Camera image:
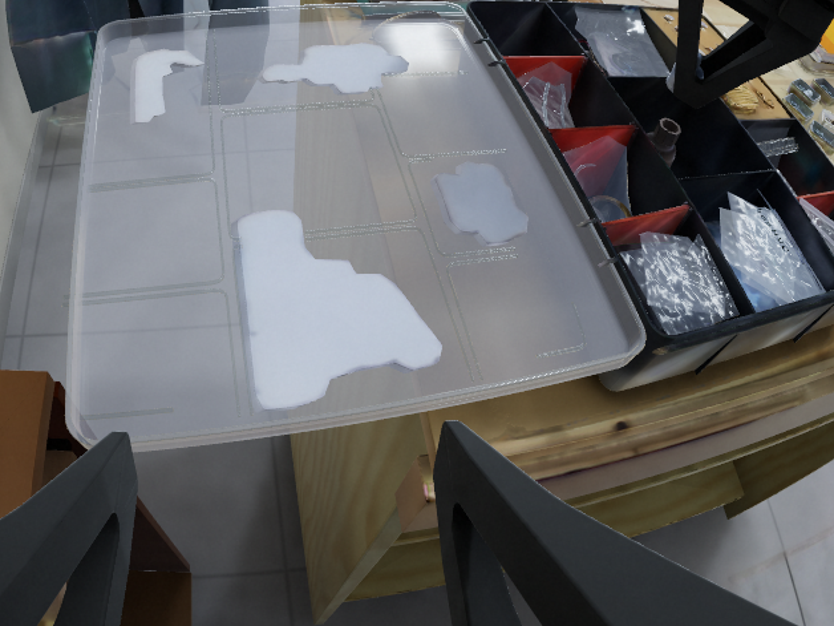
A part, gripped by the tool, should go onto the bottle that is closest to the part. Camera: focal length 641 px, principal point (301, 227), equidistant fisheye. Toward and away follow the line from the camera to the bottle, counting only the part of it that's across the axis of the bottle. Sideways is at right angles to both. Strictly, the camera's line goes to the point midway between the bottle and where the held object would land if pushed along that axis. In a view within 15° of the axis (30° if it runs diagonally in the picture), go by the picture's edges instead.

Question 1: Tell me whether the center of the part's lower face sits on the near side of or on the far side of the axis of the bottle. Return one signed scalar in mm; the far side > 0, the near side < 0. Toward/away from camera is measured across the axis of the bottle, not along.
1
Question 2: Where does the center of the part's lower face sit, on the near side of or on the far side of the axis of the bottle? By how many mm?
far side, 1 mm
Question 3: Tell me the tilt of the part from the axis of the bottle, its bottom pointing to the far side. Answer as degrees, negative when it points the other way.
4
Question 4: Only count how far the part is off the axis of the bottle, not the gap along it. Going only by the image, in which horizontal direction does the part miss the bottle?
Leftward
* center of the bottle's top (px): (670, 126)
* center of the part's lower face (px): (681, 87)
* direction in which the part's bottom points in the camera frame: [0.02, 0.60, 0.80]
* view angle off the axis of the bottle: 58 deg
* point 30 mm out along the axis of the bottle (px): (693, 80)
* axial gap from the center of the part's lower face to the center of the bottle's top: 22 mm
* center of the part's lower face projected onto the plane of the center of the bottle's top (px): (664, 121)
